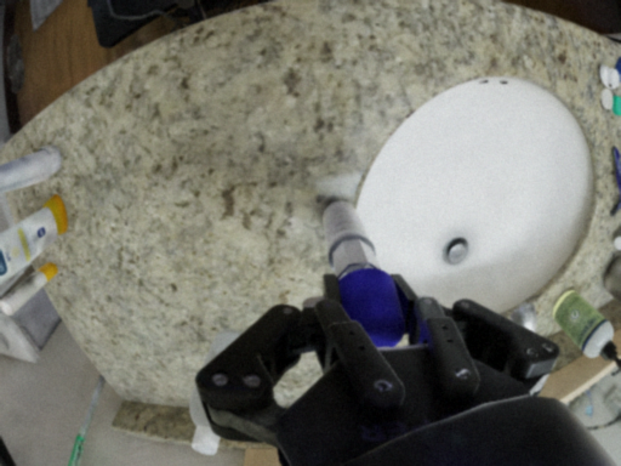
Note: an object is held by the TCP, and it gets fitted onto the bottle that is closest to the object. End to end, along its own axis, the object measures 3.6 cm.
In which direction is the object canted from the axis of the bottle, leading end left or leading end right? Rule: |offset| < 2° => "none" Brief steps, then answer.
Leading end at (364, 290)
30 mm back along its center line: (371, 333)
If it were straight, that would be at (375, 325)
The difference has a component of 5.8 px left
At about 1.98 px/mm, that's 5.8 / 1.98 = 2.9 mm
Its back end leans asin(2.9 / 30) = 6° that way, so its leading end points right
Answer: Right
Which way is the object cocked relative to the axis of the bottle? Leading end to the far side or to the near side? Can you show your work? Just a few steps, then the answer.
If it were straight, the object would be seen about 37° from end-on
It's seen about 48° from end-on
Its back end leans 48 - 37 = 11° to the far side, so its leading end points to the near side
Answer: Near side
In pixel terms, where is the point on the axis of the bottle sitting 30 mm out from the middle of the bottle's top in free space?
(369, 312)
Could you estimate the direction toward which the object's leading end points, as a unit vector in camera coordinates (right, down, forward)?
[0.01, -0.58, 0.81]
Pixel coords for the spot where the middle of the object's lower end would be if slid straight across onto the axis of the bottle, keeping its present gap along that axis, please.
(363, 294)
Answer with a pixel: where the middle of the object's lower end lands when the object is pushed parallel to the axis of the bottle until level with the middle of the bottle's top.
(360, 279)
